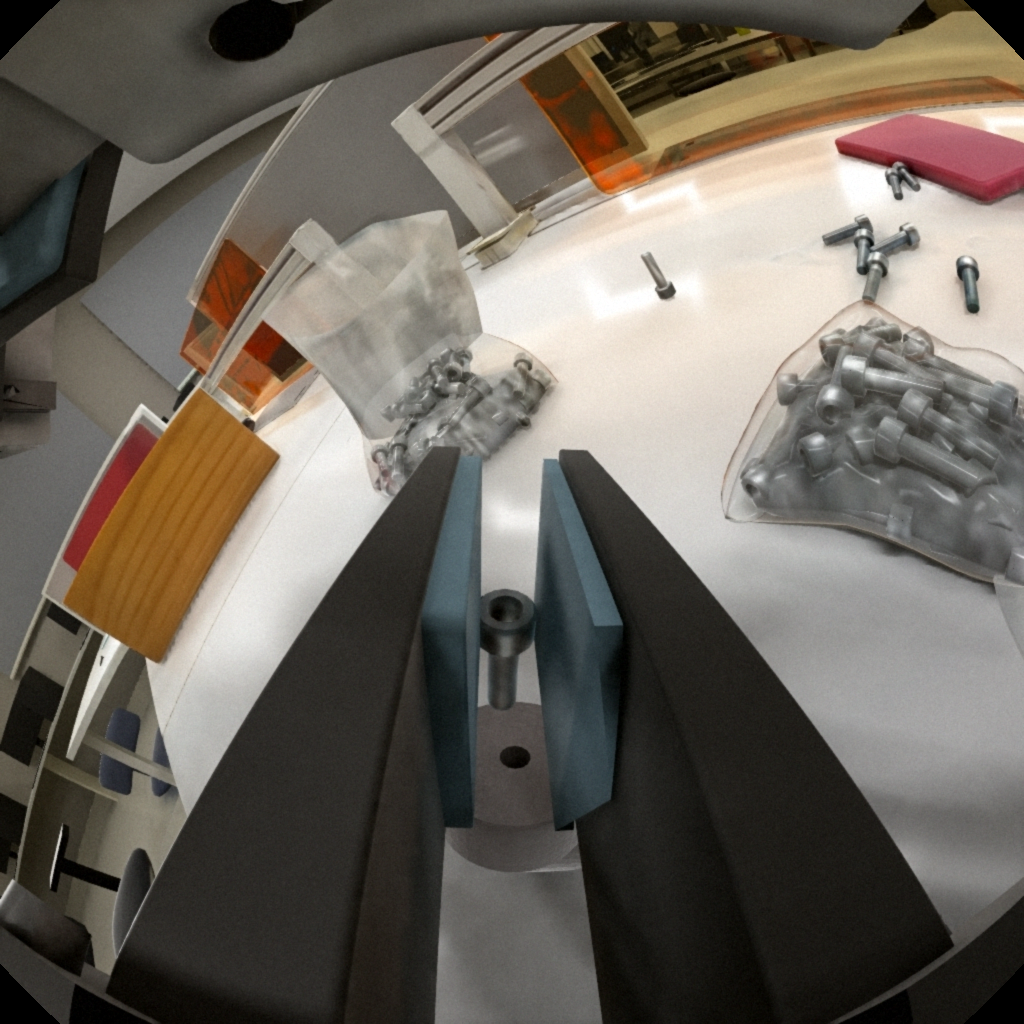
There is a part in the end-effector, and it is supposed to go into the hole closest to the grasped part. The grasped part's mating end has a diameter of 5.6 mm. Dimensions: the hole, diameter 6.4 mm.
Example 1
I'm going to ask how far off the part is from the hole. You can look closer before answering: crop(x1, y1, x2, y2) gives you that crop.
crop(290, 530, 630, 870)
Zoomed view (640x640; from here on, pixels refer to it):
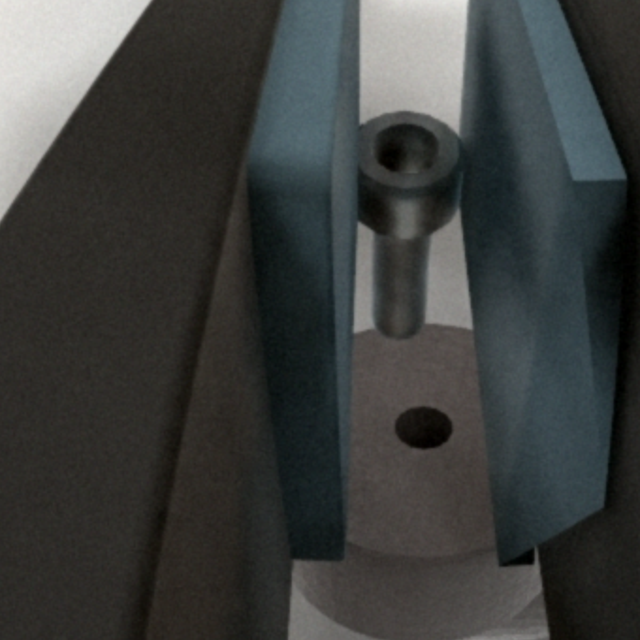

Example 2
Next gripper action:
Tilt the part's rear end 15 deg farther from the camera, pivoting on its leading end. Move the part 3 mm right and 3 mm closer to the camera. Then guide it straight in.
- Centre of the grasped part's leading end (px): (398,319)
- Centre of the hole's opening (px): (423,427)
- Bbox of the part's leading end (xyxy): [371, 297, 425, 342]
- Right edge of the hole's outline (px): (453,428)
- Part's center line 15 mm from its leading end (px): (402,231)
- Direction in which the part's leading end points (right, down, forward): [-0.04, 0.82, 0.58]
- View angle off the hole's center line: 40 deg
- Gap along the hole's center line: 14 mm
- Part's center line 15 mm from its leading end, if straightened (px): (400,201)
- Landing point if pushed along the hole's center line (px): (396,409)
